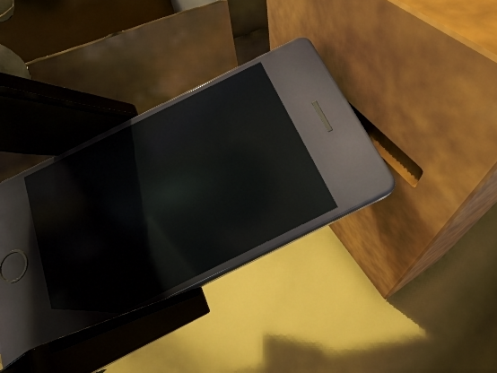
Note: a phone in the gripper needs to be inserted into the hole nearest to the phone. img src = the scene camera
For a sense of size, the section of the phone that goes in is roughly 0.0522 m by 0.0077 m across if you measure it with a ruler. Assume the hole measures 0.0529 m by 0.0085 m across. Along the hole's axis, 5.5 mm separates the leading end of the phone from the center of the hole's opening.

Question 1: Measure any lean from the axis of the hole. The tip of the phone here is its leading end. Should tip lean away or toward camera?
away
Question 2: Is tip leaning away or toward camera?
toward
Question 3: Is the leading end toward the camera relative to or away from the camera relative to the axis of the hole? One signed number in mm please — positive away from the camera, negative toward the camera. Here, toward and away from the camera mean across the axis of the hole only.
-8.6
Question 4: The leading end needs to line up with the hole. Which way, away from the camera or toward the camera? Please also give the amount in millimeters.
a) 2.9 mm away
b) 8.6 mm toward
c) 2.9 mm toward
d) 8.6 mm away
d
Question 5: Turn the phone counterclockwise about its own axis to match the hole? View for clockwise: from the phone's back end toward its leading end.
yes
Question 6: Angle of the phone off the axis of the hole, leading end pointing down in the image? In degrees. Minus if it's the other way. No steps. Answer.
-1
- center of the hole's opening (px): [356, 120]
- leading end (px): [350, 108]
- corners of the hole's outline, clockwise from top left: [309, 65], [424, 170], [414, 188], [308, 85]
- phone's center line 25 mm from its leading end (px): [269, 148]
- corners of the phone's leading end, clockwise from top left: [309, 33], [400, 185], [394, 190], [310, 48]
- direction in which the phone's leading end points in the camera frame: [0.90, -0.44, 0.00]
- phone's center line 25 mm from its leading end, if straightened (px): [272, 145]
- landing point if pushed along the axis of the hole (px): [365, 101]
